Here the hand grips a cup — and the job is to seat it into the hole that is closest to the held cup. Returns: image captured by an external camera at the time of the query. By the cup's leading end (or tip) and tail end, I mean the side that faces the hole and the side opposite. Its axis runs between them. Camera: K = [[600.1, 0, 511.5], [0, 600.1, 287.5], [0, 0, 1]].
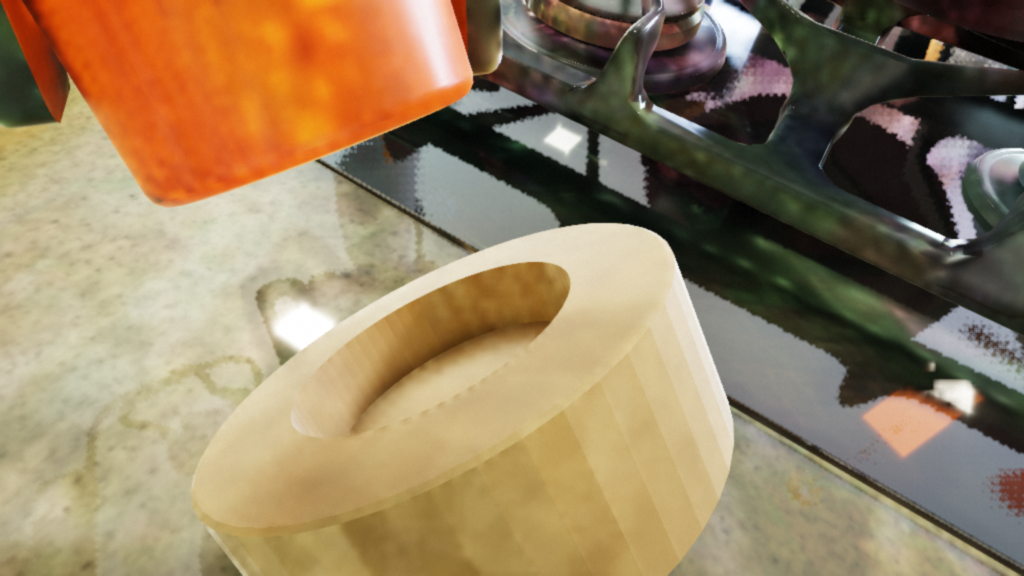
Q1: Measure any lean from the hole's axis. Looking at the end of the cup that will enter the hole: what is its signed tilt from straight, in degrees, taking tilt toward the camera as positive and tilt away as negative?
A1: -3°

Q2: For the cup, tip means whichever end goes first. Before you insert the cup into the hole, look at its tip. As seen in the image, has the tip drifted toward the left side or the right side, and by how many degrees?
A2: The left side, 4 degrees

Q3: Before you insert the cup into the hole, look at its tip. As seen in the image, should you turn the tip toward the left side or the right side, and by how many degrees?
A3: The right side, 4 degrees

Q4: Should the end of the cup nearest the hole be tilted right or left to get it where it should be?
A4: right
